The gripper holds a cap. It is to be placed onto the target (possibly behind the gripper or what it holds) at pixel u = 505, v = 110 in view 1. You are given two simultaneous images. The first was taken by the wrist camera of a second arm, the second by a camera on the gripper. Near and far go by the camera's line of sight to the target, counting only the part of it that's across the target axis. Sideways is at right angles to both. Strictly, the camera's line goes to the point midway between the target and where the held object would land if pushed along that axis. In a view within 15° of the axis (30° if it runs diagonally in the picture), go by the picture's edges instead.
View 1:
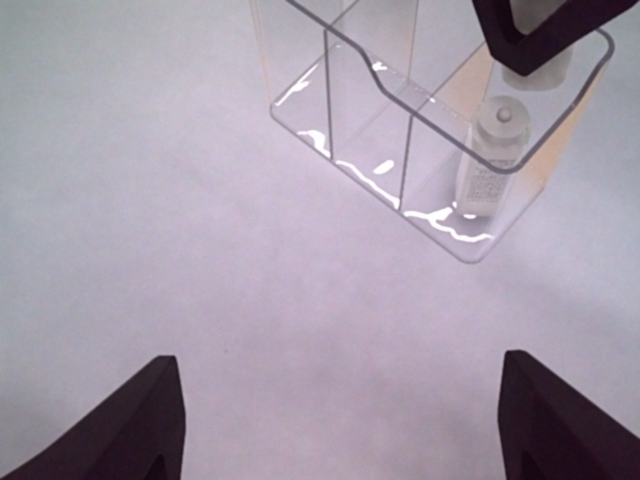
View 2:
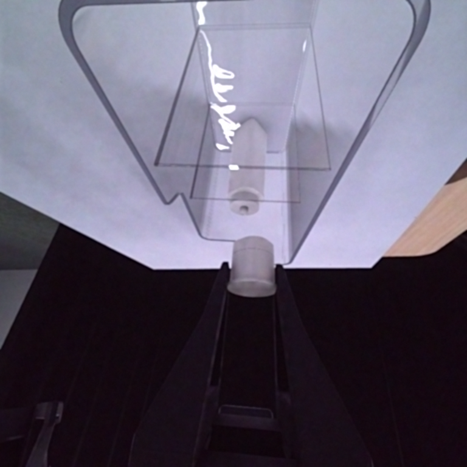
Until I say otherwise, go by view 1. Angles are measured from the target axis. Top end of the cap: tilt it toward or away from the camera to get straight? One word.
toward

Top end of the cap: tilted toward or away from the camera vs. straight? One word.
away

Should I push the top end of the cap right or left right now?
Right

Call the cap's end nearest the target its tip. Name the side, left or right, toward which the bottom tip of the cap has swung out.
right

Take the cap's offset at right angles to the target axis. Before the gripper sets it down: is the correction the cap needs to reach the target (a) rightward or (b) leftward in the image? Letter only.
b

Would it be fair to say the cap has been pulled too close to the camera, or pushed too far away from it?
pushed
